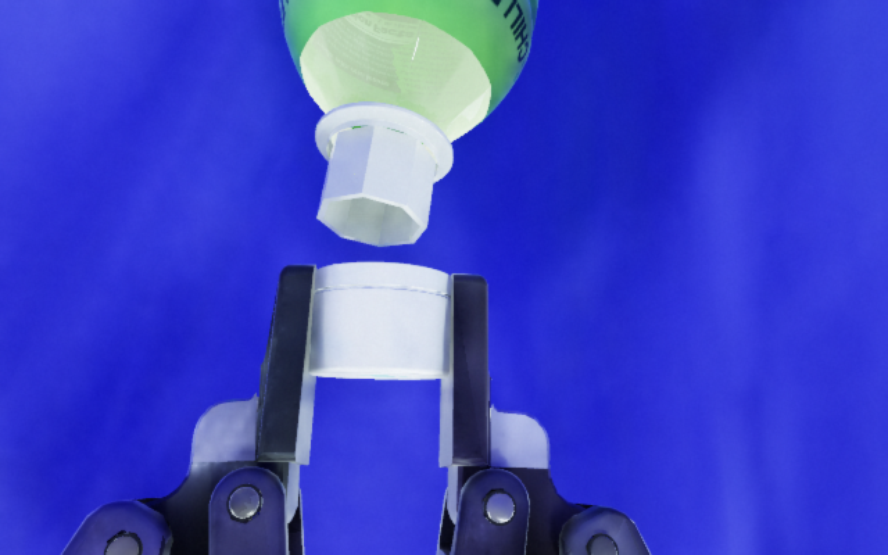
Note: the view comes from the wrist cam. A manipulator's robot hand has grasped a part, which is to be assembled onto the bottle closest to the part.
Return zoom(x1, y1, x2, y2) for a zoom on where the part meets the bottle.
zoom(230, 190, 490, 450)
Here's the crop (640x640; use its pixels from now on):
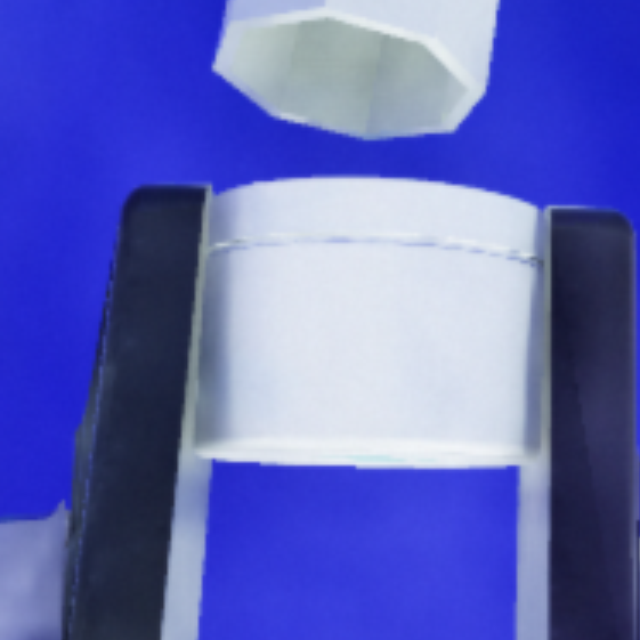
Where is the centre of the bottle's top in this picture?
[348, 79]
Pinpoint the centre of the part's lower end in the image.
[380, 216]
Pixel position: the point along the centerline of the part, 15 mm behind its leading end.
[373, 390]
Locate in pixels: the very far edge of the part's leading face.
[368, 248]
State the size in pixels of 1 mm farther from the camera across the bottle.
5.0
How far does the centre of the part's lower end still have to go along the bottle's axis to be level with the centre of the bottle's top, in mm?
12.6 mm
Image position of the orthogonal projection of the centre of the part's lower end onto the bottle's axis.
[325, 208]
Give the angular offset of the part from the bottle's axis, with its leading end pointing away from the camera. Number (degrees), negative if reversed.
-9
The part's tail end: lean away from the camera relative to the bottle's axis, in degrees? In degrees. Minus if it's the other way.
9
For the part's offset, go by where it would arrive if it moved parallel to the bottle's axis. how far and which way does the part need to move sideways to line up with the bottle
4.7 mm left
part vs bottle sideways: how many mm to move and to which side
4.7 mm, left
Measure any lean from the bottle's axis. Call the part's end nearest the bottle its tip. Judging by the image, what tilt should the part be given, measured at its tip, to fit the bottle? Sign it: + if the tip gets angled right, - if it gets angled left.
7°
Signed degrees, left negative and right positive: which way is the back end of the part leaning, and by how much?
+7°
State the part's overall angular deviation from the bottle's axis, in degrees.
11
